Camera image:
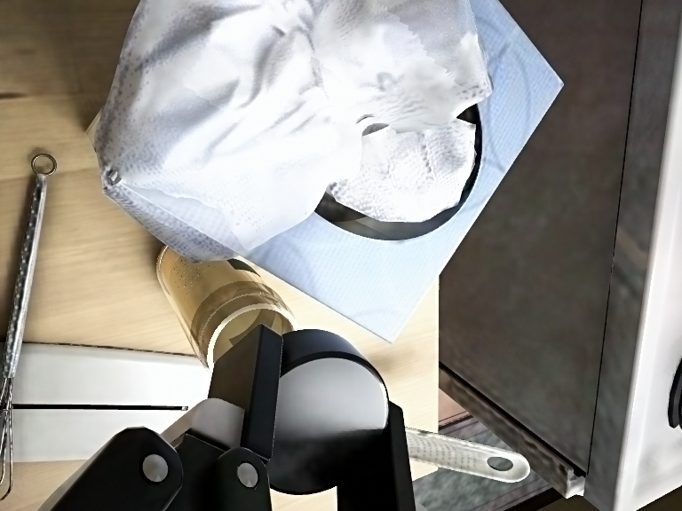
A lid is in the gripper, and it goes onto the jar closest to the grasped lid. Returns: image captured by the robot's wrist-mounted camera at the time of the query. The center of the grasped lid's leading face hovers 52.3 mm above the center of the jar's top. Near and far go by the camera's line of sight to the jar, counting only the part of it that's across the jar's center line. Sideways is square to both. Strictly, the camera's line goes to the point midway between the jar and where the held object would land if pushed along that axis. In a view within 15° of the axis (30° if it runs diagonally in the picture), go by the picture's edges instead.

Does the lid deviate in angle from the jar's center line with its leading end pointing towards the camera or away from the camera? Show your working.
If it were straight, the lid would be seen about 38° from end-on
It's seen about 34° from end-on
Its back end leans 38 - 34 = 4° towards the camera, so its leading end points away from the camera
Final answer: Away

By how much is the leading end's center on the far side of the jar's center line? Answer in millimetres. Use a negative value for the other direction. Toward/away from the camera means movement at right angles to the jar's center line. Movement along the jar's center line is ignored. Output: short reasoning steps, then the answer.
Leading end at (300, 397), jar at (256, 349)
Gap along the axis ≈ 52.3 mm
Pushed straight on, it lands at (246, 324)
Its miss has a component of 25.5 px towards the camera
Scale that way ≈ 2.34 px/mm
Offset = 25.5 / 2.34 = 10.9 mm
Final answer: -10.9

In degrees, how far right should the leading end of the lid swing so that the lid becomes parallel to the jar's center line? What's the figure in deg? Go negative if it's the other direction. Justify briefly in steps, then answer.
Leading end at (300, 397)
10 mm back along its center line: (312, 414)
If it were straight, that would be at (314, 416)
The difference has a component of 0.8 px left
At about 3.82 px/mm, that's 0.8 / 3.82 = 0.2 mm
Its back end leans asin(0.2 / 10) = 1° that way, so its leading end points right
Final answer: -1
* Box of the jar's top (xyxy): [208, 303, 300, 393]
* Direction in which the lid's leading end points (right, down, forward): [-0.39, -0.24, 0.89]
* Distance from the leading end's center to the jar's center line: 11.2 mm
